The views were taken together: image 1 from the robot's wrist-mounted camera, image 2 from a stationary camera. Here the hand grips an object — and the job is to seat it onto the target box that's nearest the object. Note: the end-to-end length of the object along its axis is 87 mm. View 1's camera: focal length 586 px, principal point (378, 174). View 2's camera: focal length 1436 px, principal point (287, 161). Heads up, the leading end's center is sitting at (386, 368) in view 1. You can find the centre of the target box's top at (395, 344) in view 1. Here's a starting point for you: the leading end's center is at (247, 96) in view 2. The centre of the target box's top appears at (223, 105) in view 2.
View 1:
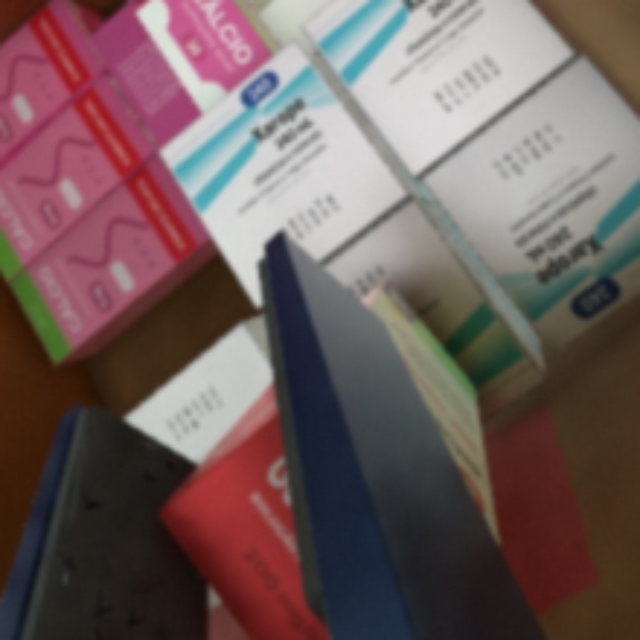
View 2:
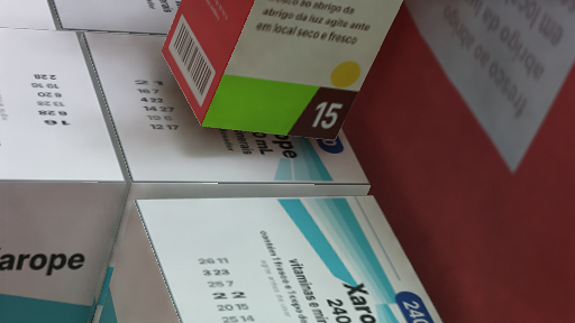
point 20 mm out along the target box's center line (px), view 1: (380, 358)
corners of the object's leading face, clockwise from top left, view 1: (300, 349), (386, 278), (475, 387), (385, 458)
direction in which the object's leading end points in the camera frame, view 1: [0.11, 0.03, 0.99]
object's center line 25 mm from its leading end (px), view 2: (282, 15)
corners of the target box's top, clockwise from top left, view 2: (80, 30), (300, 41), (373, 185), (131, 182)
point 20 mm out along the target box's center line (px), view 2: (243, 44)
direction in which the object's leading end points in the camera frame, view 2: [-0.37, 0.79, 0.49]
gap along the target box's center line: 7 mm
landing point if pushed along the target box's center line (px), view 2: (240, 116)
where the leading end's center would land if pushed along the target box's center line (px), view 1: (391, 362)
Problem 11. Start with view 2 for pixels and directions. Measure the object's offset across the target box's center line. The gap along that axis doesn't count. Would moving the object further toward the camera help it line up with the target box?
No
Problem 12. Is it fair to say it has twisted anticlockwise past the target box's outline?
Yes
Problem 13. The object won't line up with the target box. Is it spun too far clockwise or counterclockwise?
It's spun 3° too far counterclockwise.
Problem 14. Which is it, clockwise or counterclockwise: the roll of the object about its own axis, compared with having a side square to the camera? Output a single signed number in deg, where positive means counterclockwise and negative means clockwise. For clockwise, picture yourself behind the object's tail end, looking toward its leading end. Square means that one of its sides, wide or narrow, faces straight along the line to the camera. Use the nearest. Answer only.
+33
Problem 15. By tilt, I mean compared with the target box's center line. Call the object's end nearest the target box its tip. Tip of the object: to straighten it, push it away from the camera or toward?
Away
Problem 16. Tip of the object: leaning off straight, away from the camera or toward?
Toward
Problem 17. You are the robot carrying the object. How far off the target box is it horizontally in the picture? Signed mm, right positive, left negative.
+5 mm
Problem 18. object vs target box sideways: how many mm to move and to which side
5 mm, left
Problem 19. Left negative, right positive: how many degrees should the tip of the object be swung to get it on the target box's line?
5°
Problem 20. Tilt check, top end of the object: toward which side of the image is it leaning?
Right
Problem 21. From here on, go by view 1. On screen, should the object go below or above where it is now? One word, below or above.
above
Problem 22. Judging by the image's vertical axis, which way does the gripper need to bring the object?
Up
